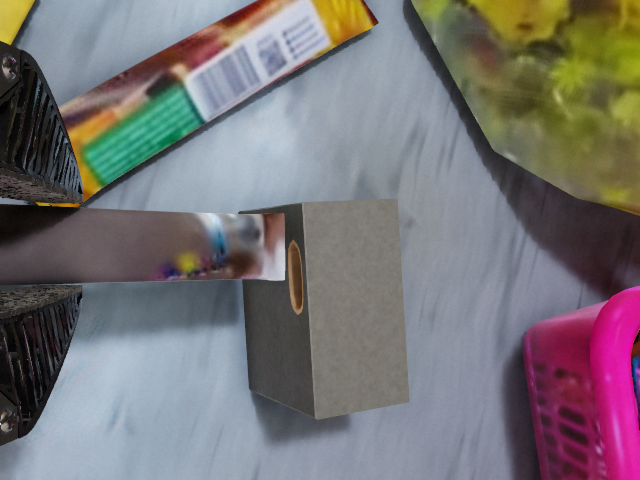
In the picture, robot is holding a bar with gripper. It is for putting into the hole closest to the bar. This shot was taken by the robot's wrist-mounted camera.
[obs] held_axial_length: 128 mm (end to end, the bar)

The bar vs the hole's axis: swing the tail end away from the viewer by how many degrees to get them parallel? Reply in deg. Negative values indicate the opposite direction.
+12
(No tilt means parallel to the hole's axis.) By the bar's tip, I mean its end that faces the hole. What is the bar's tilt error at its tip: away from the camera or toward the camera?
The tip is off by 12° away from the camera.
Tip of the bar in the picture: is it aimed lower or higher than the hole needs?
lower
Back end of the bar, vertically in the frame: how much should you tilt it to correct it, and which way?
3°, down
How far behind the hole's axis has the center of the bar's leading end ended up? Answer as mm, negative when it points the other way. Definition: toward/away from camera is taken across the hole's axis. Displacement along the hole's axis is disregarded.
-8.0
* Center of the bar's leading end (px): x=284, y=246
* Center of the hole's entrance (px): x=295, y=277
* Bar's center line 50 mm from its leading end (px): x=145, y=245
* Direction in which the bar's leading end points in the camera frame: [0.77, 0.01, 0.64]
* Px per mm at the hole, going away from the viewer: 1.2
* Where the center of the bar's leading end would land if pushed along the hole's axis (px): x=303, y=245
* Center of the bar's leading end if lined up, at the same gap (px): x=277, y=278
